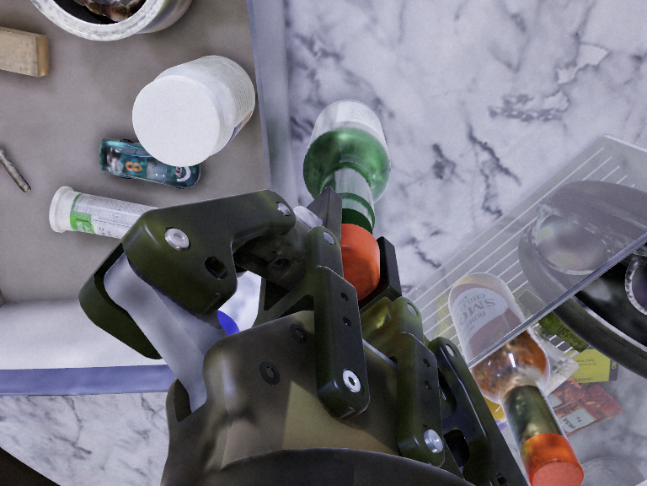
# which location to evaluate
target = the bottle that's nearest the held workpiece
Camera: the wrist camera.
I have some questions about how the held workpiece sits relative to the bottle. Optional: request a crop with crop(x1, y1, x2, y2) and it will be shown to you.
crop(290, 180, 420, 310)
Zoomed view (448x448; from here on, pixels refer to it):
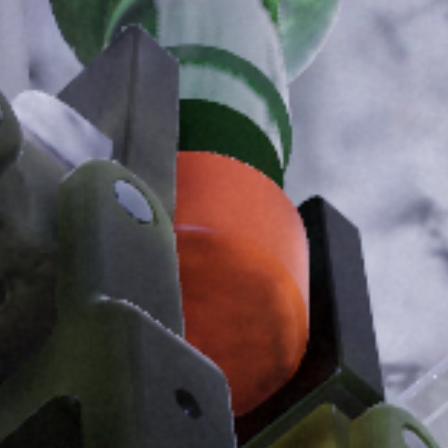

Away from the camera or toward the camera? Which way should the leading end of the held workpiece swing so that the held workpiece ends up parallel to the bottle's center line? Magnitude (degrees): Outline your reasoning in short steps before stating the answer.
If it were straight, the held workpiece would be seen about 27° from end-on
It's seen about 34° from end-on
Its back end leans 34 - 27 = 7° away from the camera, so its leading end points toward the camera
So: 7 degrees away

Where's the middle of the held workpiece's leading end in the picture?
(190, 250)

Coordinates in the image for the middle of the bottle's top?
(188, 187)

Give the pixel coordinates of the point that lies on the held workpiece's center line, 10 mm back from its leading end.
(185, 303)

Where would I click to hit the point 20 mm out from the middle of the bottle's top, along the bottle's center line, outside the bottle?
(186, 264)

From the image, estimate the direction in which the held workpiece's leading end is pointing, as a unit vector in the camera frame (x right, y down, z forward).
[0.09, -0.54, 0.84]

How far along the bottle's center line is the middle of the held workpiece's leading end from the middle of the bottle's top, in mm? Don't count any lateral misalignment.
16.3 mm

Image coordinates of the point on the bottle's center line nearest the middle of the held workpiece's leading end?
(187, 249)

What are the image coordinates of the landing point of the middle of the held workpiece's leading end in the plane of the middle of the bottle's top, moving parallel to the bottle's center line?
(191, 188)

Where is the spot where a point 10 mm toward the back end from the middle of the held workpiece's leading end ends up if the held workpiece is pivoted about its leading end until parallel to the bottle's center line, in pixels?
(189, 293)
